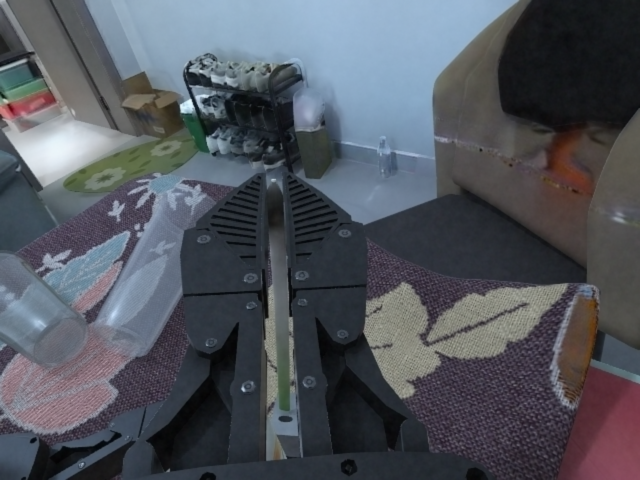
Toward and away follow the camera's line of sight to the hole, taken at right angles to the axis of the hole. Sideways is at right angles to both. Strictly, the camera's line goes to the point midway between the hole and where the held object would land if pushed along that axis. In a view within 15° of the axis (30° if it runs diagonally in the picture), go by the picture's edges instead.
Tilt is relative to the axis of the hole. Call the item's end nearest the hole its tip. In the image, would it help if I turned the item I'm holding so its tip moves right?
Yes
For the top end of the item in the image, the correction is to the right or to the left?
left
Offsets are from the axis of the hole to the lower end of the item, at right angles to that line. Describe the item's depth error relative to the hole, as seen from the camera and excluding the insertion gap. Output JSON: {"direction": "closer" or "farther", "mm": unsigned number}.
{"direction": "farther", "mm": 6.3}
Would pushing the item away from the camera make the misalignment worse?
Yes
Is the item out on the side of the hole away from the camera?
Yes
